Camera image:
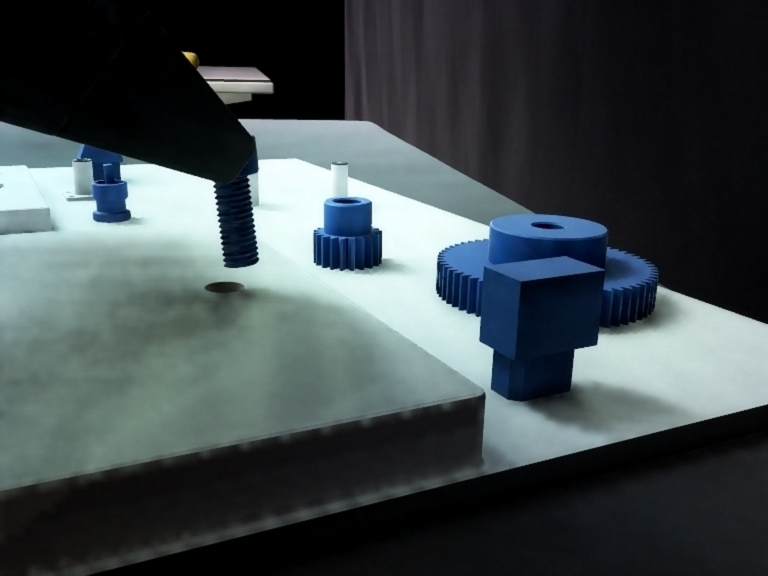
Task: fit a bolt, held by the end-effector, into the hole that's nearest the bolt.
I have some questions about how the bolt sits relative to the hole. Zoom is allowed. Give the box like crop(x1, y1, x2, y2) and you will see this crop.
crop(180, 160, 340, 320)
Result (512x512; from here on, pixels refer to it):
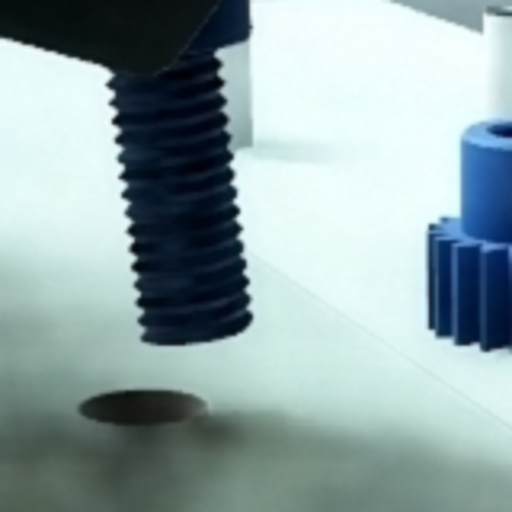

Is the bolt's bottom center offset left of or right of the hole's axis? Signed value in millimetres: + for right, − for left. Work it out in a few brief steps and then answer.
Bottom at (197, 331), hole at (143, 405)
Gap along the axis ≈ 6.1 mm
Pushed straight in, it lands at (199, 413)
Its miss has a component of 55.9 px right
Scale that way ≈ 14.12 px/mm
Offset = 55.9 / 14.12 = 4.0 mm
=> 4.0

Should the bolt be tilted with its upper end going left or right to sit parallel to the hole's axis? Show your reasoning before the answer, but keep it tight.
Bottom at (197, 331)
10 mm back along its center line: (179, 193)
If it were straight, that would be at (193, 192)
The difference has a component of 14.1 px left
At about 14.52 px/mm, that's 14.1 / 14.52 = 1.0 mm
Its upper end leans asin(1.0 / 10) = 6° that way, so its bottom points right
=> right

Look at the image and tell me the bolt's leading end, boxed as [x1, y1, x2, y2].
[139, 316, 254, 346]

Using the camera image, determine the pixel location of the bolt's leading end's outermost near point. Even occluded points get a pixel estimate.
(198, 344)

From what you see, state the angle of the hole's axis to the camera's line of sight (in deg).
74°

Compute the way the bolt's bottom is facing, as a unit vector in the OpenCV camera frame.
[0.07, 0.96, 0.28]

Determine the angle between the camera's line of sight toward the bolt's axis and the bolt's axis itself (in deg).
77°
